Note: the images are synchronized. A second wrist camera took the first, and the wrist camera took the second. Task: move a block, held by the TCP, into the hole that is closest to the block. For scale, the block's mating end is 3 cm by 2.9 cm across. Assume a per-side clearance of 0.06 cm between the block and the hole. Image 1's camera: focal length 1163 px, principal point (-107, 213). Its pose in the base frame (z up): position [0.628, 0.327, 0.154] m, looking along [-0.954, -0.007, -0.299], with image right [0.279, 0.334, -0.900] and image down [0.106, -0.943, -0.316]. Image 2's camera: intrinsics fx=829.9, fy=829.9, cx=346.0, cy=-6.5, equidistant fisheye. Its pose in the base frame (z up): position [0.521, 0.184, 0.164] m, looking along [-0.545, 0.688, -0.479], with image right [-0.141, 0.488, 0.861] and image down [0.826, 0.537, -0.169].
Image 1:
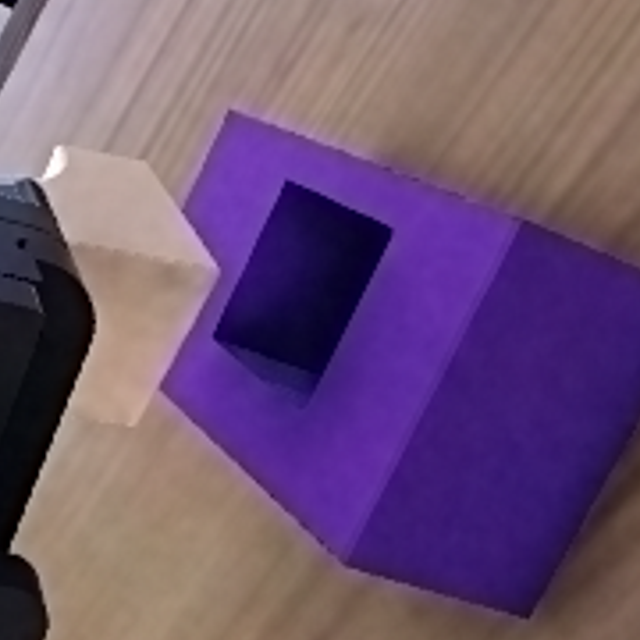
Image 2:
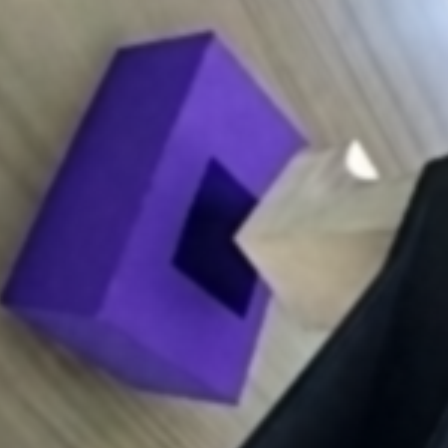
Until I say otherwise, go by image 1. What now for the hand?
Swing the block's tail end 8° toward the top of the picture and 3° away from the viewer, pivoting on its leading end. Turn it 17° anticlockwise, as seen from its tail end. Shift the block 0.84 cm toward the top of the picture and 0.37 cm away from the viewer. Then guide it straight in.
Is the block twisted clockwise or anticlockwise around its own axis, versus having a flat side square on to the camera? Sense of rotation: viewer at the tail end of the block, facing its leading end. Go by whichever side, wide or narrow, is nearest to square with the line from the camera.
Clockwise
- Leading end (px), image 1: (146, 292)
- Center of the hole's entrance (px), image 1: (294, 288)
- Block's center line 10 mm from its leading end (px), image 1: (89, 282)
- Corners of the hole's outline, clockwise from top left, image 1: (286, 178), (395, 227), (303, 413), (209, 339)
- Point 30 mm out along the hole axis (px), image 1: (139, 231)
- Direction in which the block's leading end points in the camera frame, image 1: [0.93, 0.17, 0.33]
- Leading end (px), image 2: (299, 240)
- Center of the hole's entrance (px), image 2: (227, 239)
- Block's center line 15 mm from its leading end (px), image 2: (354, 238)
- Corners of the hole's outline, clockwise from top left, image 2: (210, 153), (276, 218), (244, 320), (169, 263)
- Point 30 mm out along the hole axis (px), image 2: (332, 237)
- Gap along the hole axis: 2.73 cm
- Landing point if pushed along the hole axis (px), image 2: (203, 240)
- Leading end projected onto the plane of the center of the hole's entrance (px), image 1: (289, 343)
